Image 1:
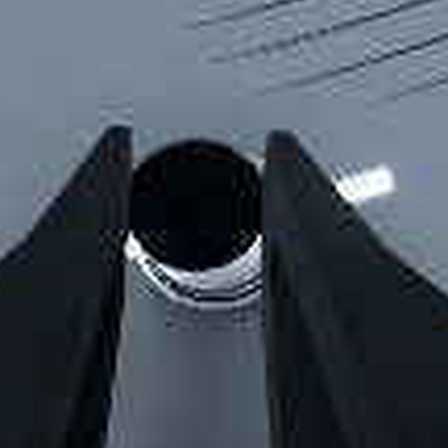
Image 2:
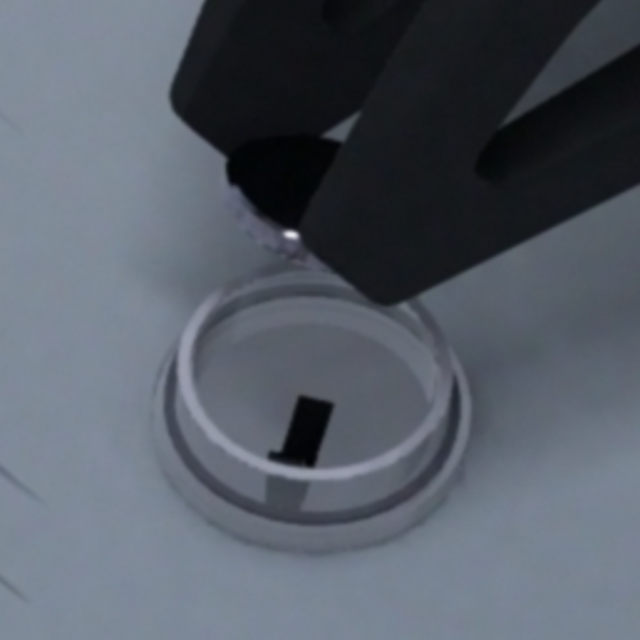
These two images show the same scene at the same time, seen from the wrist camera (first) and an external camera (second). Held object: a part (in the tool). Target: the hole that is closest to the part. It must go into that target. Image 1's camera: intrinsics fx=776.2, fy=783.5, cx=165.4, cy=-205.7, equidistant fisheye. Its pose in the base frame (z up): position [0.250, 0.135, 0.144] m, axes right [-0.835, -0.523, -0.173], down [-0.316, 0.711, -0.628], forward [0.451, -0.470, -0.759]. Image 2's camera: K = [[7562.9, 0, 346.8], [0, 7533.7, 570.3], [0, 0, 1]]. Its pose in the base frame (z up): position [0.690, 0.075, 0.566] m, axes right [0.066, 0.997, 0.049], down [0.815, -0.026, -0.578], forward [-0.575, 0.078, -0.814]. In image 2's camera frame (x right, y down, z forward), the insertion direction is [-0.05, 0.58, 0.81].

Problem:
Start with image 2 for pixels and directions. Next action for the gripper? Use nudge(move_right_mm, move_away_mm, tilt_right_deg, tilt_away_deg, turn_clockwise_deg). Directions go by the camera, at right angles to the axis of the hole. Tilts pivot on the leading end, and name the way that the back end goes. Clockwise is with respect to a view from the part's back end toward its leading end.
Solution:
nudge(0.2, -0.1, -13, -22, 0)
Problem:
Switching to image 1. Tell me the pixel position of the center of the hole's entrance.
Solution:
(212, 223)
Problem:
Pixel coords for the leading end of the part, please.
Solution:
(195, 202)
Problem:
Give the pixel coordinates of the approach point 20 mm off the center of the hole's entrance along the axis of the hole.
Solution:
(195, 205)
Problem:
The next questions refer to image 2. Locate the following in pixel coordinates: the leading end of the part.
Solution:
(323, 221)
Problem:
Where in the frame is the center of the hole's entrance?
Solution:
(315, 368)
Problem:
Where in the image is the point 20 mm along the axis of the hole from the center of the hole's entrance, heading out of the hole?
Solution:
(325, 235)
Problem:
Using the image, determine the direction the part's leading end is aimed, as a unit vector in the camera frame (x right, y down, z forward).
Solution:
[-0.28, 0.80, 0.52]
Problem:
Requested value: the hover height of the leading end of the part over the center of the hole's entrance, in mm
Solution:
21.8 mm
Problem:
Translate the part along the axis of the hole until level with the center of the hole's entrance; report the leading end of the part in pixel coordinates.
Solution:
(312, 367)
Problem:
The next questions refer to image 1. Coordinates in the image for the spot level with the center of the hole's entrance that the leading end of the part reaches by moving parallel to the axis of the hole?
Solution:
(213, 223)
